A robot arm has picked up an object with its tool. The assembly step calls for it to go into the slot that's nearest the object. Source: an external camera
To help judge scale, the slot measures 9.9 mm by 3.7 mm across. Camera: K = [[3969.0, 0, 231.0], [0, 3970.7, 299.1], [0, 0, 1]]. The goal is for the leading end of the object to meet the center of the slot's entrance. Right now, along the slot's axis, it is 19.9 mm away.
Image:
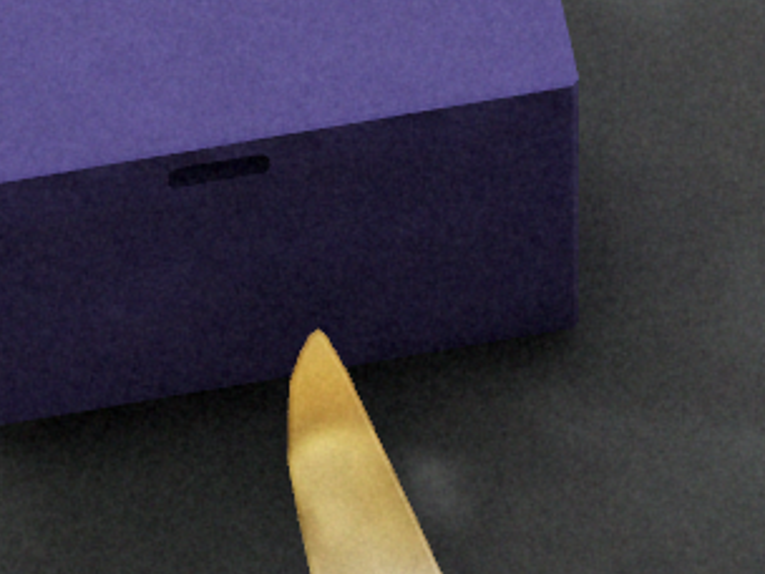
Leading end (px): (313, 328)
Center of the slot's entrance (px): (218, 170)
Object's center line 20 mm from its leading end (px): (353, 527)
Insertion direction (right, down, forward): [-0.15, -0.87, 0.47]
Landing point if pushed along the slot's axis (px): (279, 141)
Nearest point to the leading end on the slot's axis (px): (250, 356)
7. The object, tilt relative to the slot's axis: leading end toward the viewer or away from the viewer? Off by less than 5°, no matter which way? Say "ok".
ok
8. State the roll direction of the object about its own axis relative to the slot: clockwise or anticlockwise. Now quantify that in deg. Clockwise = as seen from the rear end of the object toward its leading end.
Clockwise, 3°
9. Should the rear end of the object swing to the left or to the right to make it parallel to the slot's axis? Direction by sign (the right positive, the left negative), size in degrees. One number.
-1
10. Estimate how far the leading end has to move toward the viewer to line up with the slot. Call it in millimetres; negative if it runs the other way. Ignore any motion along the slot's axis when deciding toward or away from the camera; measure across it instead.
-3
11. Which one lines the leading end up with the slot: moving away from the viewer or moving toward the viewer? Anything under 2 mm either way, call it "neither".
Away
